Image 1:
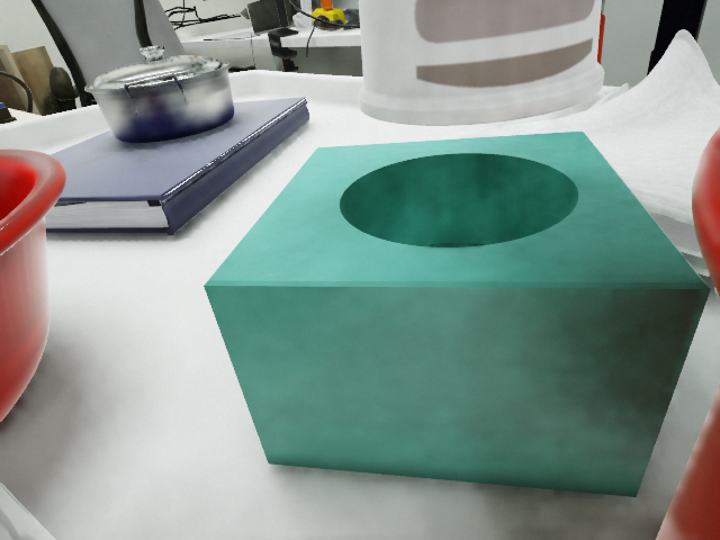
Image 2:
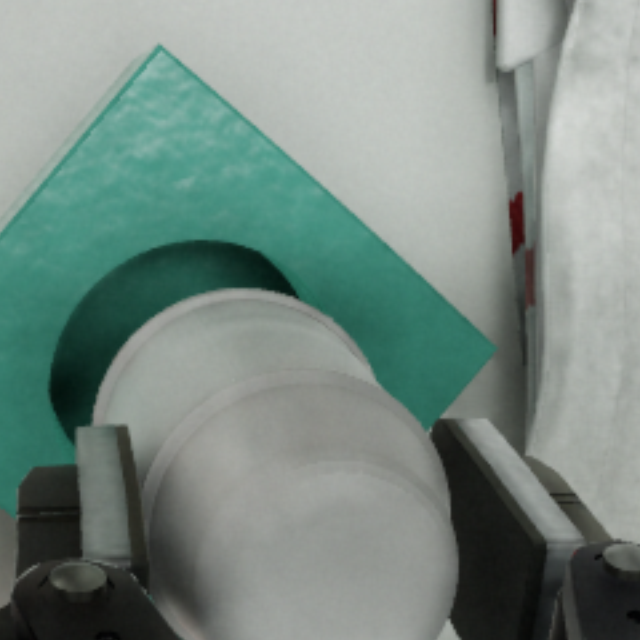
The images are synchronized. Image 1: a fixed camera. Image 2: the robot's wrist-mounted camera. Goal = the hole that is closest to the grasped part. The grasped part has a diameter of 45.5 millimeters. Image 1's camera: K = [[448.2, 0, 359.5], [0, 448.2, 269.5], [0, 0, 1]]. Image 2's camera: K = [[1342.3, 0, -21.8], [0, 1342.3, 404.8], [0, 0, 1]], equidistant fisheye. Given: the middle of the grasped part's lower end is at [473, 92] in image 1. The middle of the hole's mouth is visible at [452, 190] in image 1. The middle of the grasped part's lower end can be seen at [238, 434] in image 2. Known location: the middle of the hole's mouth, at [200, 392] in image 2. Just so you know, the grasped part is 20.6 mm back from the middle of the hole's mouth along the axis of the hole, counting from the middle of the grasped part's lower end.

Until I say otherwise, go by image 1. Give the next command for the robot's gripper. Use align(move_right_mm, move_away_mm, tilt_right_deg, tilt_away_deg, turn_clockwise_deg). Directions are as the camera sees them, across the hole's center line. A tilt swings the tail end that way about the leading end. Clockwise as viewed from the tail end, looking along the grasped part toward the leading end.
align(-4.1, 0.0, 1, 1, 0)
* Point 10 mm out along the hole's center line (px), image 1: [452, 146]
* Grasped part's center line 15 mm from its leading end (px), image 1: [473, 5]
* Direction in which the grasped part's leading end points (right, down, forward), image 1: [0.13, 0.84, 0.53]
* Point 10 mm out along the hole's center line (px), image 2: [209, 404]
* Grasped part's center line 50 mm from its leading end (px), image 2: [298, 530]
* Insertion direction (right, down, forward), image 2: [0.03, -0.20, 0.98]
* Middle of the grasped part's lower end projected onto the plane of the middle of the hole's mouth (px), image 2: [219, 407]
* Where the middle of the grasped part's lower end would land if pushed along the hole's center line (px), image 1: [471, 190]
